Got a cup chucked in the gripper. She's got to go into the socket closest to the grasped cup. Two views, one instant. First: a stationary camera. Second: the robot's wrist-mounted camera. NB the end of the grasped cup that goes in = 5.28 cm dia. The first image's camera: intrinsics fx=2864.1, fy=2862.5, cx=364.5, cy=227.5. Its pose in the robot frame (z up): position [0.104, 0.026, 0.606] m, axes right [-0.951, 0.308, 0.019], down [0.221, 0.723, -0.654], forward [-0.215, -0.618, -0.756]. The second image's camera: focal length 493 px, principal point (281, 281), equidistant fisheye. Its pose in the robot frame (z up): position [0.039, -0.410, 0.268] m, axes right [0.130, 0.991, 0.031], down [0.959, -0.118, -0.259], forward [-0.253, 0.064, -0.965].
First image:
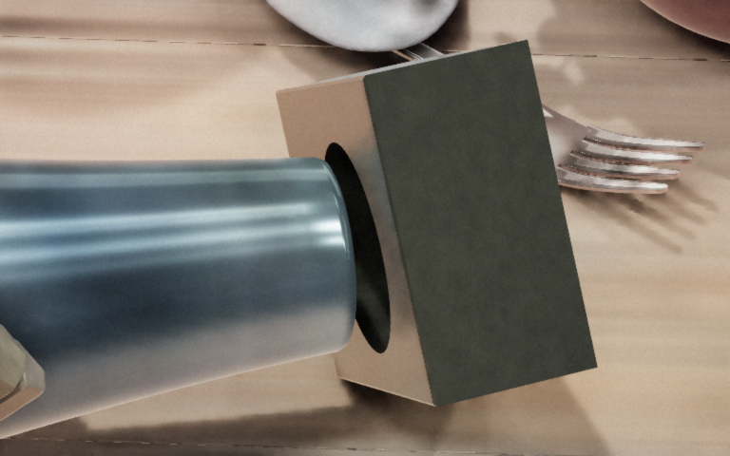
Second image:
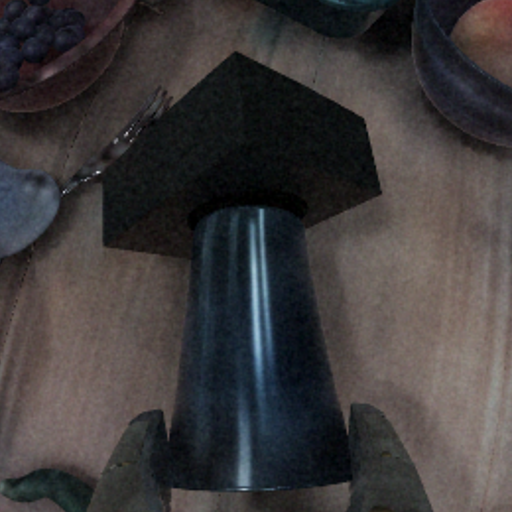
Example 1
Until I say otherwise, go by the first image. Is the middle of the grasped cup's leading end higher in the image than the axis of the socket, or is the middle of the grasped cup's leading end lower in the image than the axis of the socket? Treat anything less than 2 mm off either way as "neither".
neither
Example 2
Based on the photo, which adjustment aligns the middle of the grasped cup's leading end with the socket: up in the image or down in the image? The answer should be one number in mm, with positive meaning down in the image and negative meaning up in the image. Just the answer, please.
-0.1
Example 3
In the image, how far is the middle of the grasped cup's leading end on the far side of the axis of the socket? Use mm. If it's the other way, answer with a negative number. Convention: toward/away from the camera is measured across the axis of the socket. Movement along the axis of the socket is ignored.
-0.2
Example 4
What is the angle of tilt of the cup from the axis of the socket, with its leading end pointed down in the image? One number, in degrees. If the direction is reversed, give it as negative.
6.2
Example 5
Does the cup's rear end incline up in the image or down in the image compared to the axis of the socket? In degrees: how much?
up, 6.2 degrees
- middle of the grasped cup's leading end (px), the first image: (336, 253)
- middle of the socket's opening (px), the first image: (356, 248)
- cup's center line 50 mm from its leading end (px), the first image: (135, 277)
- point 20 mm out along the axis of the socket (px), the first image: (278, 266)
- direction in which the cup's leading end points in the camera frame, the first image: [0.97, -0.11, 0.21]
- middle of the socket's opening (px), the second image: (247, 216)
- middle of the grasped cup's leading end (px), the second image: (249, 228)
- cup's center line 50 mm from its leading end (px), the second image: (252, 341)
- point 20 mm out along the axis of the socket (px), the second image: (252, 260)
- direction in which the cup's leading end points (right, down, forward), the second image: [-0.05, -0.95, 0.32]
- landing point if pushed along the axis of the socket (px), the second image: (248, 216)
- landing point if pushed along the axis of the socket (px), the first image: (356, 248)
